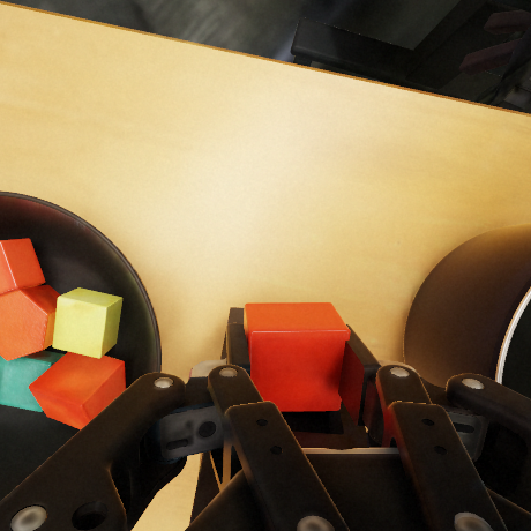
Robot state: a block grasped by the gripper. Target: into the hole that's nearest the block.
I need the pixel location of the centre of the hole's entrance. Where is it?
(287, 403)
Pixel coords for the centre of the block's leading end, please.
(288, 393)
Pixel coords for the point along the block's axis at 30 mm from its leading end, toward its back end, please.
(293, 327)
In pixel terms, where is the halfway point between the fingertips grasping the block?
(287, 344)
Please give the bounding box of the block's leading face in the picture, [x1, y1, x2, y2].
[242, 375, 340, 413]
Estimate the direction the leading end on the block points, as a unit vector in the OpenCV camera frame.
[-0.01, 0.92, 0.38]
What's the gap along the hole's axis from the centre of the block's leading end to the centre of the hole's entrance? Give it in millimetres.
4.9 mm
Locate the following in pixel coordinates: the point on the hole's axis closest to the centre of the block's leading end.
(288, 394)
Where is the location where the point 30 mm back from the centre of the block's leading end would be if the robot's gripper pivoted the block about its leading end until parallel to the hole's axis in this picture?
(293, 330)
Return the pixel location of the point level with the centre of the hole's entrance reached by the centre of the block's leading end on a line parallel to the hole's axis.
(287, 402)
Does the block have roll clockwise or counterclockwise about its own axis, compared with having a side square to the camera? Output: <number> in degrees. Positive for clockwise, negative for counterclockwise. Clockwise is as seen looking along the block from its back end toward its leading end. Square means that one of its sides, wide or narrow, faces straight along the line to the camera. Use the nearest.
-11.9
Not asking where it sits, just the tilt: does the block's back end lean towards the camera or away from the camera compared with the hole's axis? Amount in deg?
away, 4.1°
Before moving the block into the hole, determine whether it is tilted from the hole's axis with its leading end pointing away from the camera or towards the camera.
towards
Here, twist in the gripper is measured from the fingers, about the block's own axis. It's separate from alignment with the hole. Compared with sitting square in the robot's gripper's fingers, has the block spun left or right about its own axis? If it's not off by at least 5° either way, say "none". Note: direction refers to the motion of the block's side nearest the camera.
none
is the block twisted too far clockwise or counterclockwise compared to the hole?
counterclockwise
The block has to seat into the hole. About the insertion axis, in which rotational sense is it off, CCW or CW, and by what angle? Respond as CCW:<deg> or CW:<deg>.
CCW:7.0
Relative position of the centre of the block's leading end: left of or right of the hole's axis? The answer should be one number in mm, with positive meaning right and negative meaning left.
-0.2
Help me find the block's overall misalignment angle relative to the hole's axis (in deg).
4.1°
